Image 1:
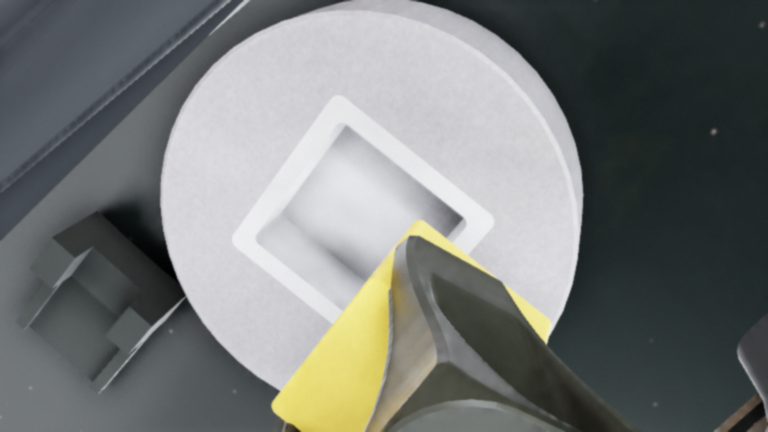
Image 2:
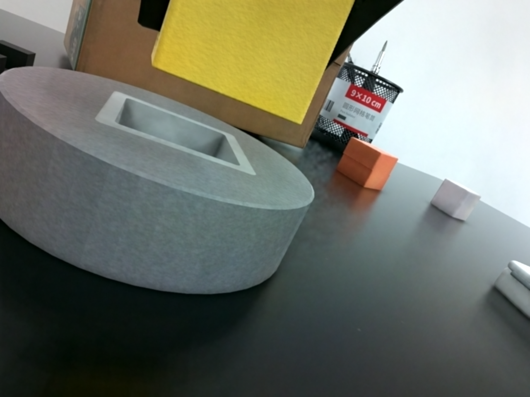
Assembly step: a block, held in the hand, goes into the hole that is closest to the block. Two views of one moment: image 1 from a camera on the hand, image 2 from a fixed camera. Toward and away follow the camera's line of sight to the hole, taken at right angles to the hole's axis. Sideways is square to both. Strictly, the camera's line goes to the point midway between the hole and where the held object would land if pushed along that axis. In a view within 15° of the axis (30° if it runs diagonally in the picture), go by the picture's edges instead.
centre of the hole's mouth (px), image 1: (357, 231)
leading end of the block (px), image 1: (435, 329)
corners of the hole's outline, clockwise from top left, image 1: (340, 119), (470, 222), (372, 334), (252, 239)
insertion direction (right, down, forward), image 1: [0.24, -0.32, 0.92]
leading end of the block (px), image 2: (220, 88)
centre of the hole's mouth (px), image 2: (179, 129)
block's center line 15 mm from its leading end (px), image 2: (241, 29)
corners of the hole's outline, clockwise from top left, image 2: (126, 97), (224, 134), (241, 166), (114, 122)
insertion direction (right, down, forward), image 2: [-0.41, 0.86, 0.31]
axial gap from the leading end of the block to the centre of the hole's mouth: 19.8 mm
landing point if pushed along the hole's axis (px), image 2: (193, 157)
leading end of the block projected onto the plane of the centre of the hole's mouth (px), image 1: (451, 290)

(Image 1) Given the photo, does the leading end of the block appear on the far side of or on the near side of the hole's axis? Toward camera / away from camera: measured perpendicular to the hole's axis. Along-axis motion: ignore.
far side

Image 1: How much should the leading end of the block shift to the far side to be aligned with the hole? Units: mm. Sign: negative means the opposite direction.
-0.6

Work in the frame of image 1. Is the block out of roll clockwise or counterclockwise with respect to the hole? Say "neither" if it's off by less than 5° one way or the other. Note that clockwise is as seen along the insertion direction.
neither

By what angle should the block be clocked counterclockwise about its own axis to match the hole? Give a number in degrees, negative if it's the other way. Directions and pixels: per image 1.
-1

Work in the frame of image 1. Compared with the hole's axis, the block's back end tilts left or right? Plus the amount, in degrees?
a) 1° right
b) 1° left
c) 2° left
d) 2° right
c

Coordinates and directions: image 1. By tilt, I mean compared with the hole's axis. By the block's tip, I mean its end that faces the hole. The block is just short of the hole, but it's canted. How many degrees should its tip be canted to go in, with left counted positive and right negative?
+2°

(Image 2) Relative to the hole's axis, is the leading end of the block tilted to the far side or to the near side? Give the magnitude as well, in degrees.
2° to the near side
